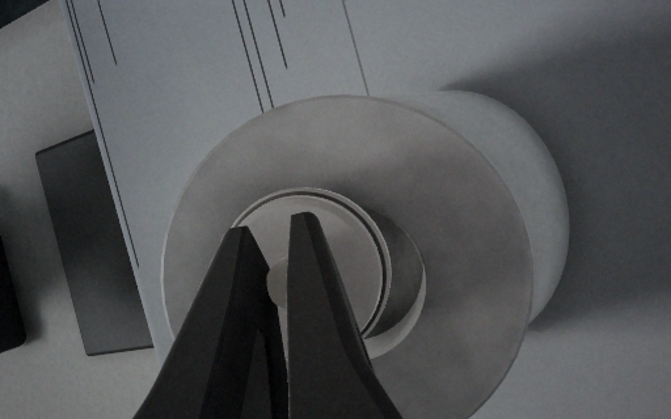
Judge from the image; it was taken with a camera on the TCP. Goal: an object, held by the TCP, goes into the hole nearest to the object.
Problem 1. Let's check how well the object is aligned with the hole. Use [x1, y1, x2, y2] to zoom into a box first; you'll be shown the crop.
[170, 69, 520, 419]
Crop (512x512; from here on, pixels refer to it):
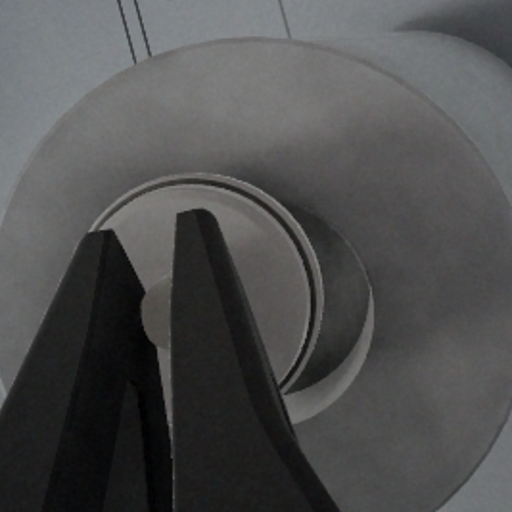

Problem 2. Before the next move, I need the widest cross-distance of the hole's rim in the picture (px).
240 px

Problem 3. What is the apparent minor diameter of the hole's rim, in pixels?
233 px

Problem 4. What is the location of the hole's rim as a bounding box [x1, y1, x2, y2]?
[134, 195, 374, 430]

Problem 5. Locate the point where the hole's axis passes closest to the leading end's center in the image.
(249, 327)

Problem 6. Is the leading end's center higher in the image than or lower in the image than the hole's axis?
higher

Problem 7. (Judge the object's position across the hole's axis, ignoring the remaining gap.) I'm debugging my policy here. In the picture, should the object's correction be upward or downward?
Downward

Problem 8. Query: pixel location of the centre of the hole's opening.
(253, 314)

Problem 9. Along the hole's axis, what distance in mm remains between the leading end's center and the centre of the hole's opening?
Can't tell exactly when looking along the axis: about 0 to 14 mm. A side view would settle it.

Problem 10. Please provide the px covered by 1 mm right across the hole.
7.9

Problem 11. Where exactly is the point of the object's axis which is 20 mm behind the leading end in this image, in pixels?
(172, 317)

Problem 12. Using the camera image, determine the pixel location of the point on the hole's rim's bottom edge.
(253, 430)

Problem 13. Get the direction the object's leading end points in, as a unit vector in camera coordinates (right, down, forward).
[0.10, -0.03, 0.99]

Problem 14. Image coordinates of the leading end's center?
(199, 296)

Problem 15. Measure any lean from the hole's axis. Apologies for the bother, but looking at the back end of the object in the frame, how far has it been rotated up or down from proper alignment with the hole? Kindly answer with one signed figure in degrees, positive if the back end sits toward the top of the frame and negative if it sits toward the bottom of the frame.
+6°

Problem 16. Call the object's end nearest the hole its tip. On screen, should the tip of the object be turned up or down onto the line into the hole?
up

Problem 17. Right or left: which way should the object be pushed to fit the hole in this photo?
It should be pushed to the right.

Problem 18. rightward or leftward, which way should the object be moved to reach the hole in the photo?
rightward

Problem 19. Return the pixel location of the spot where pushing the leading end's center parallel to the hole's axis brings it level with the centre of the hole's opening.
(206, 285)
